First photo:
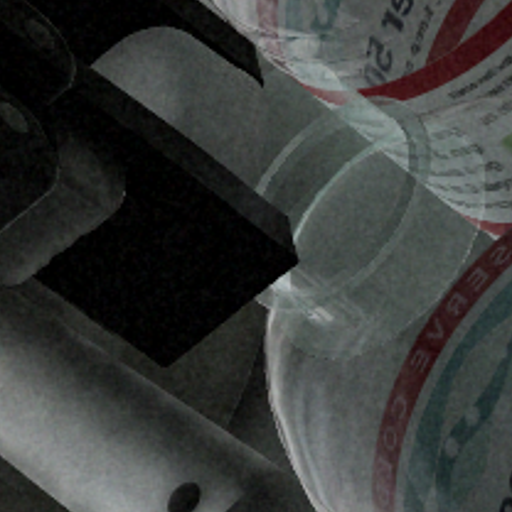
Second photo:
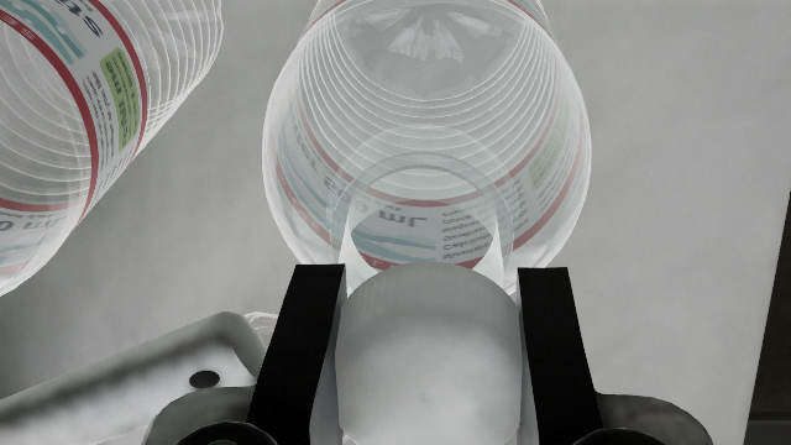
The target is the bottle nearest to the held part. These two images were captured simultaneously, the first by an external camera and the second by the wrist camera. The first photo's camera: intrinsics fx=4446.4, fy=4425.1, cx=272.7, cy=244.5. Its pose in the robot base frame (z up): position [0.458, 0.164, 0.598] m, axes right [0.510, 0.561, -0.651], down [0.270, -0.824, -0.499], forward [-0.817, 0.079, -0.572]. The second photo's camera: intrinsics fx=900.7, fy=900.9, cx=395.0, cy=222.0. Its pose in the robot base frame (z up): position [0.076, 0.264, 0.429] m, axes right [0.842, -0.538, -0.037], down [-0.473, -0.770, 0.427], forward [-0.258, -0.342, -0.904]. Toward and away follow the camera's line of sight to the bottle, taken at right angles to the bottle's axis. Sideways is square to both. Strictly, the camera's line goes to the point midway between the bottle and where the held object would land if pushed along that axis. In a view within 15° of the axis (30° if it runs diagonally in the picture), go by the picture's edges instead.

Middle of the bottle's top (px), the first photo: x=327, y=200
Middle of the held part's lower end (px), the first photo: x=179, y=174
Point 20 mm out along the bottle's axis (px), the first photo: x=213, y=110
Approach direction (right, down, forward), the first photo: [0.65, 0.50, 0.57]
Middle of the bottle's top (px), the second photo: x=421, y=240
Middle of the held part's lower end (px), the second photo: x=429, y=345
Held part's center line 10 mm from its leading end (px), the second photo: x=428, y=389
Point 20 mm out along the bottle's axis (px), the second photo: x=419, y=306
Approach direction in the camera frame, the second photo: [0.04, -0.43, 0.90]
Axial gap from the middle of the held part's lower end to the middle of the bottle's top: 16.8 mm
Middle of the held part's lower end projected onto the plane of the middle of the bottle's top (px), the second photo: x=430, y=287
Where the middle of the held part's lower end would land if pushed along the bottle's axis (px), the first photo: x=275, y=247
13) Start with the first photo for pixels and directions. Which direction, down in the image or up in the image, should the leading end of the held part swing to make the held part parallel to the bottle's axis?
Down
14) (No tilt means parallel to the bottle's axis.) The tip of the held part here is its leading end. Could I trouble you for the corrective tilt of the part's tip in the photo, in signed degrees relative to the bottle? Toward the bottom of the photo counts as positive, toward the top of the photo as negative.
+1.6°
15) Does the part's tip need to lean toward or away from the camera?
It needs to lean away from the camera.
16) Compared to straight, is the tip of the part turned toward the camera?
Yes
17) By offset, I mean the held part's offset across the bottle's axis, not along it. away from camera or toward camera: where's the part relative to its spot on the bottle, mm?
away from camera, 2.4 mm
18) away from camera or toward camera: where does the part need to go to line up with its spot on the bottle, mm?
toward camera, 2.4 mm
